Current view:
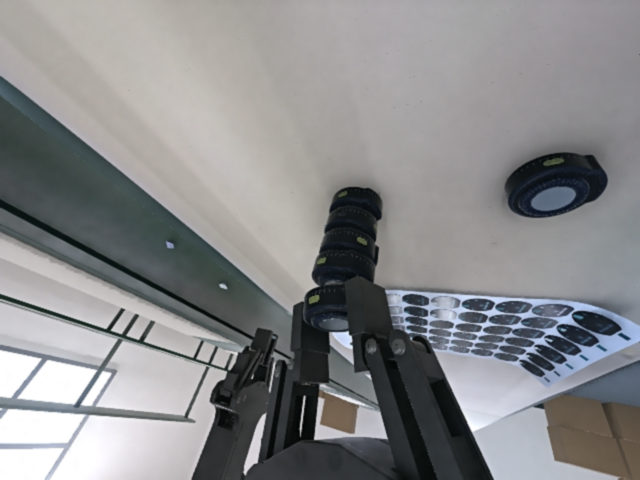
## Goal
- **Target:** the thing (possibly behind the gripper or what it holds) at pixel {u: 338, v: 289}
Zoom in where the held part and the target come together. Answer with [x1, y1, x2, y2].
[280, 240, 380, 340]
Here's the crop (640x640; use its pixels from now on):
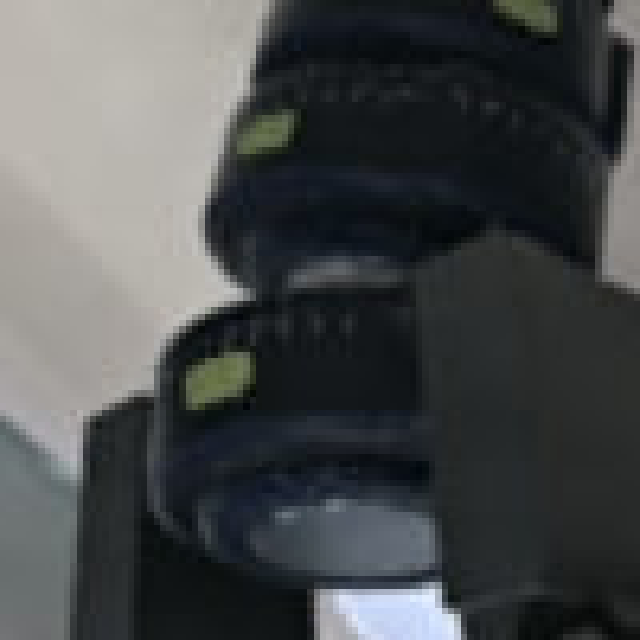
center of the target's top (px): (375, 317)
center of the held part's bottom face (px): (366, 372)
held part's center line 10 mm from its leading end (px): (367, 508)
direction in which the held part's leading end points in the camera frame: [0.03, -0.78, 0.62]
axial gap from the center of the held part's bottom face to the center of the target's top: 5 mm
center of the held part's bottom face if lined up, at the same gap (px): (362, 380)
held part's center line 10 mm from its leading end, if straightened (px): (339, 508)
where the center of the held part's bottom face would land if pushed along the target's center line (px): (379, 309)
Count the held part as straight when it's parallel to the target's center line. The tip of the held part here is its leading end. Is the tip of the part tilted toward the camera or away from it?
away
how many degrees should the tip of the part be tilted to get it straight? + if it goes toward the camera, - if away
+4°
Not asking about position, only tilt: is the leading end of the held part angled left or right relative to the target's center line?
left
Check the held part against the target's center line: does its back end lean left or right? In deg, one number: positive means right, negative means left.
11
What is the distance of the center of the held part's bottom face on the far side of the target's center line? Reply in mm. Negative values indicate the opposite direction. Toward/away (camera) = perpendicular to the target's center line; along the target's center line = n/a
-2
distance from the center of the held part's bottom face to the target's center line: 2 mm
